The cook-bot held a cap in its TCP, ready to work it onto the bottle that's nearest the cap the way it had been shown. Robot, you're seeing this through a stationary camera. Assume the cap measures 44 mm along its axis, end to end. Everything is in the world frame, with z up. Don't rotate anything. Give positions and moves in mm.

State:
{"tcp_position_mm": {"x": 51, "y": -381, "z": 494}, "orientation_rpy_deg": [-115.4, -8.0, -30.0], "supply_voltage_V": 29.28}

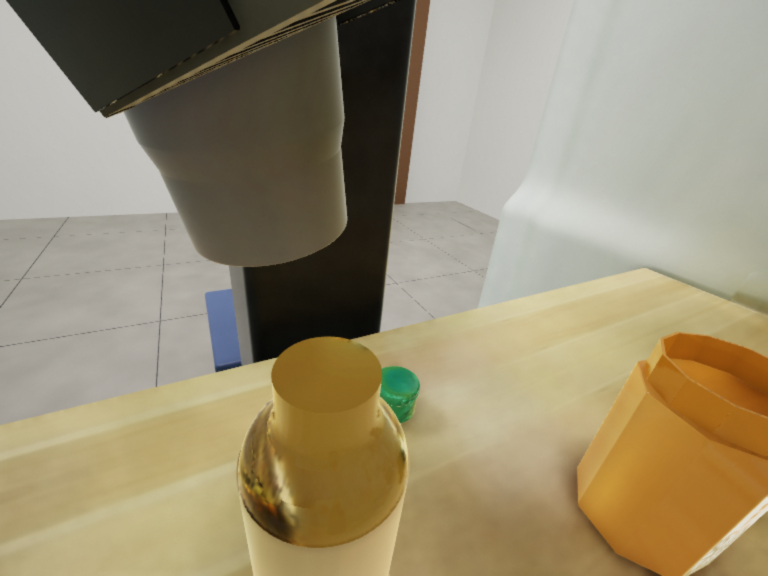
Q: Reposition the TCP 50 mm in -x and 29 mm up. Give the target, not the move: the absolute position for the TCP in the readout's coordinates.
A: {"x": 1, "y": -381, "z": 523}

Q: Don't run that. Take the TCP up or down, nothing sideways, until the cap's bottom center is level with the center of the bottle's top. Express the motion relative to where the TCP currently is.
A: {"x": 0, "y": 0, "z": -33}
